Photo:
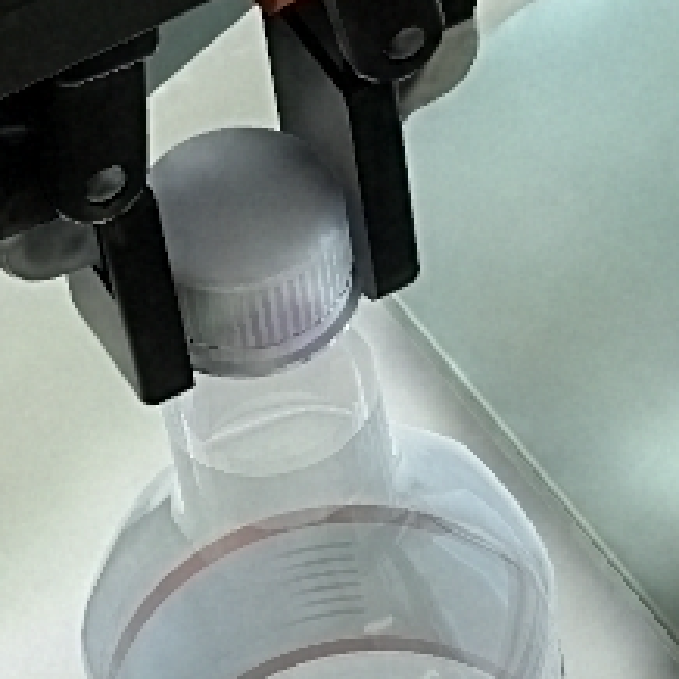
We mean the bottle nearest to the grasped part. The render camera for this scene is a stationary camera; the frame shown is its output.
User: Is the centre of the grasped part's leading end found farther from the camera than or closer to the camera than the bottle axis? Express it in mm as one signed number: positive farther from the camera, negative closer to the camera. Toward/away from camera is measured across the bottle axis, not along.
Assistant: 2

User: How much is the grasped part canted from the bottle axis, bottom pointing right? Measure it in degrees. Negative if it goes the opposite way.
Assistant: -2
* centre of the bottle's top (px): (269, 389)
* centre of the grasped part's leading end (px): (250, 291)
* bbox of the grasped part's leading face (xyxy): [137, 205, 364, 380]
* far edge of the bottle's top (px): (254, 322)
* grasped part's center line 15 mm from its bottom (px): (236, 210)
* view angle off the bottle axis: 40°
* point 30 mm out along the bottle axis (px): (233, 227)
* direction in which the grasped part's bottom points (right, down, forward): [0.10, 0.62, 0.78]
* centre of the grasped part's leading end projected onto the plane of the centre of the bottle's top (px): (268, 374)
